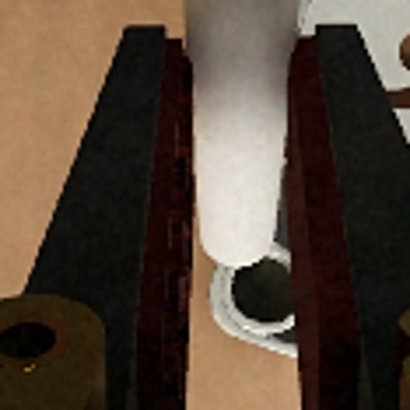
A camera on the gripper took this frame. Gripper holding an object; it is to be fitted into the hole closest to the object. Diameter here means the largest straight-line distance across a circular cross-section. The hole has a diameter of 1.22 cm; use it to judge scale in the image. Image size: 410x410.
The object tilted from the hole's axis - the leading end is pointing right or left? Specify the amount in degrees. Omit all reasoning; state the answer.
4° right
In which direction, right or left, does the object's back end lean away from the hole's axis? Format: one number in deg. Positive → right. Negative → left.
-4
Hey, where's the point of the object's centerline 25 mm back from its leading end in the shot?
(237, 180)
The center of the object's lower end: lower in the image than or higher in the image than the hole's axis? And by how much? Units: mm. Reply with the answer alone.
8.1 mm higher
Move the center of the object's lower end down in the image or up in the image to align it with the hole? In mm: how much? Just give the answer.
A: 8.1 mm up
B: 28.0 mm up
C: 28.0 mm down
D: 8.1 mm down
D
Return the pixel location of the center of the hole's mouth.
(266, 287)
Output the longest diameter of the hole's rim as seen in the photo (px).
71
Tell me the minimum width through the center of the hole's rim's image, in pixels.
69
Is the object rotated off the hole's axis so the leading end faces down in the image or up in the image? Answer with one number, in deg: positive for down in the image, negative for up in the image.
+12
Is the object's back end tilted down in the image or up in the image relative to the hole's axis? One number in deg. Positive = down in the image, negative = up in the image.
-12
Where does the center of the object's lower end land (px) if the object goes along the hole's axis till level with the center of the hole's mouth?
(228, 241)
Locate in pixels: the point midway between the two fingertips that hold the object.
(240, 129)
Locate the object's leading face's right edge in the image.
(274, 230)
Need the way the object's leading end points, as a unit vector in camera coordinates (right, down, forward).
[0.07, 0.38, 0.92]
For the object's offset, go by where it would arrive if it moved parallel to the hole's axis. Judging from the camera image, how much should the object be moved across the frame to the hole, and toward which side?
6.6 mm toward the right
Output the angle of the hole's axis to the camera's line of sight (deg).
6
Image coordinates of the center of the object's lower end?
(237, 231)
